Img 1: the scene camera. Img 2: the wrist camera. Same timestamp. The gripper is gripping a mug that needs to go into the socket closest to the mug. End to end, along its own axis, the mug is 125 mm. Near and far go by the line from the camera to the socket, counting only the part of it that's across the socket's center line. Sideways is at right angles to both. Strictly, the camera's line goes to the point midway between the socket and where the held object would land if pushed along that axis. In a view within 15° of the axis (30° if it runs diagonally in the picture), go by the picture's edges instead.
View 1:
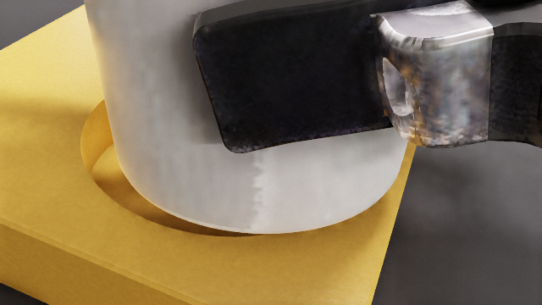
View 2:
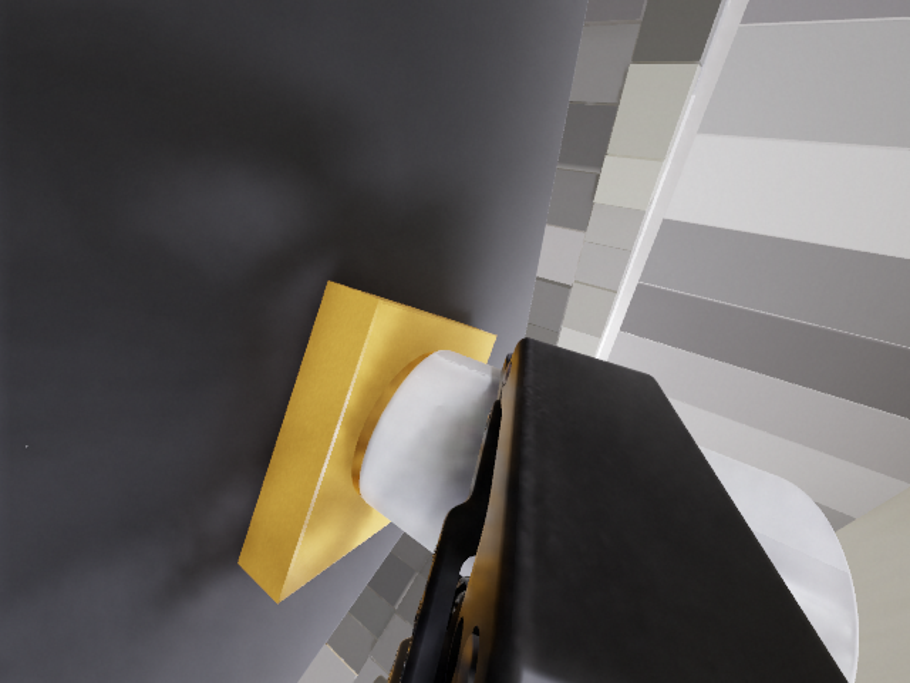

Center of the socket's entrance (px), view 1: (222, 138)
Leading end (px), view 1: (259, 147)
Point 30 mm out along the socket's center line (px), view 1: (232, 42)
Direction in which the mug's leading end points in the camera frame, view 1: [-0.04, 0.83, 0.56]
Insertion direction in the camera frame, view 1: [-0.13, 0.77, 0.62]
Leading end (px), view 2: (411, 421)
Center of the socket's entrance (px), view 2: (411, 423)
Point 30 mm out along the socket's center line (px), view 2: (465, 453)
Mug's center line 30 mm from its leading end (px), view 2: (473, 454)
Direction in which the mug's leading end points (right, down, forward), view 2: [-0.88, -0.38, 0.29]
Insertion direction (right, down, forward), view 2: [-0.85, -0.33, 0.41]
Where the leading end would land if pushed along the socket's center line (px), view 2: (400, 415)
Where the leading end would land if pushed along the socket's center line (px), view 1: (256, 165)
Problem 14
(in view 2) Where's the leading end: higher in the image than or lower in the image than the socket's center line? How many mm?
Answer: Higher, 0.9 mm
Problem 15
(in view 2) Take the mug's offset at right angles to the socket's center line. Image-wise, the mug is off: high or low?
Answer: High
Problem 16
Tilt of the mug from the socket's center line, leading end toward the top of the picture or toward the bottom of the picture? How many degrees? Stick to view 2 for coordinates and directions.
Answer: 0 deg
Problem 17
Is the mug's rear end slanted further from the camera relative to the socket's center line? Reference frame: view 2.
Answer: Yes
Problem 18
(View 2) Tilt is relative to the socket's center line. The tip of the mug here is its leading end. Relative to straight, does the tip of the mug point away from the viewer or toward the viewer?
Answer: toward
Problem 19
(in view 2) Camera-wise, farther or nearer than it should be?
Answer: Nearer
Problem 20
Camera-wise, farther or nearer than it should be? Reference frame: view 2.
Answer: Nearer
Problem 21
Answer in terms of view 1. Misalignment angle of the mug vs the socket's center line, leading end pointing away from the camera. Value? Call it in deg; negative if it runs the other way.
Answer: -5
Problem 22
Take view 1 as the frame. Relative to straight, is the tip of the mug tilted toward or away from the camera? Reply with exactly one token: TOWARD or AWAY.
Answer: TOWARD
